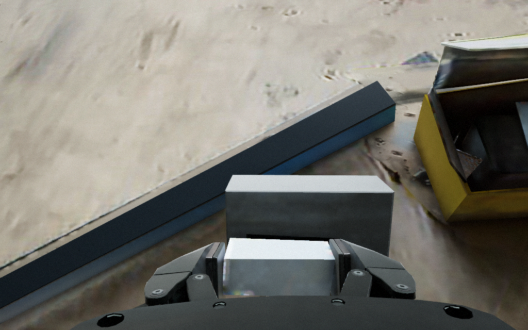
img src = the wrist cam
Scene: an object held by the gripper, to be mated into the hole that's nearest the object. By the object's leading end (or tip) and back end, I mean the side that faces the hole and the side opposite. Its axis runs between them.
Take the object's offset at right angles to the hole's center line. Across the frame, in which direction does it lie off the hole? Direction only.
left
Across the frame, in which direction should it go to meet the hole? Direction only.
right
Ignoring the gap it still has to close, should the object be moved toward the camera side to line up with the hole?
No
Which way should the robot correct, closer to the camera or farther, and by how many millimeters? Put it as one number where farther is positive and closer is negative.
+9.4 mm
